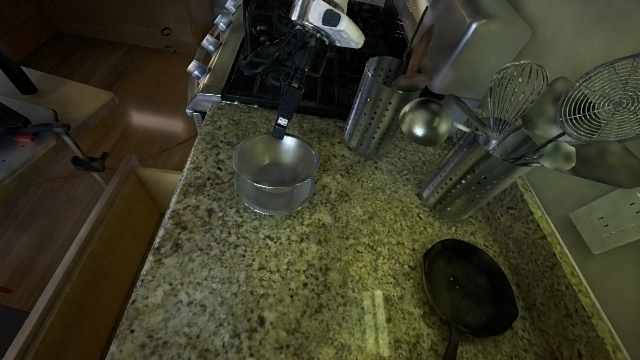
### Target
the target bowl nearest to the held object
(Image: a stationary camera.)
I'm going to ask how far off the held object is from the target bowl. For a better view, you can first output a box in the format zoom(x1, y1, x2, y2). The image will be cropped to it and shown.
zoom(220, 130, 340, 250)
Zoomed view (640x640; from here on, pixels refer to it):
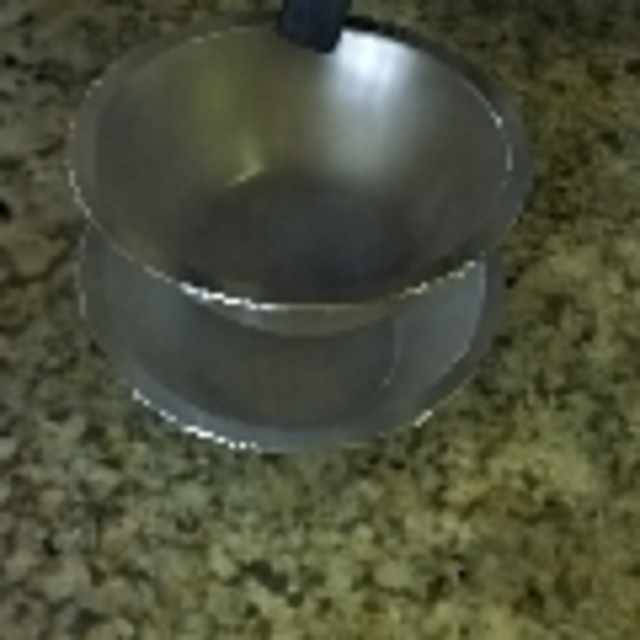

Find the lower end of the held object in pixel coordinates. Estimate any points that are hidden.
(303, 253)

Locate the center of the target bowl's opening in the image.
(298, 265)

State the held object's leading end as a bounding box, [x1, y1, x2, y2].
[187, 178, 416, 336]

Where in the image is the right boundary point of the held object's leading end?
(416, 259)

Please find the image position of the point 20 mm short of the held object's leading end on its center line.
(304, 209)

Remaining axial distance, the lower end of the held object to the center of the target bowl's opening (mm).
Unclear at this size: about 0 to 12 mm. A closer look would settle it.

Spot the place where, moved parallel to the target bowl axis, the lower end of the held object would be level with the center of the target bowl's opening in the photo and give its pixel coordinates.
(302, 264)

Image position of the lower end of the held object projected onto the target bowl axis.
(299, 254)

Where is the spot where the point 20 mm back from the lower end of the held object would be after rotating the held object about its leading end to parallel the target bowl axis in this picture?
(306, 216)

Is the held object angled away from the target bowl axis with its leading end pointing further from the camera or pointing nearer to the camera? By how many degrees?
nearer, 8.9 deg

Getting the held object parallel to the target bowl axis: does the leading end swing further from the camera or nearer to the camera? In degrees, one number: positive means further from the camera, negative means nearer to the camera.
+8.9
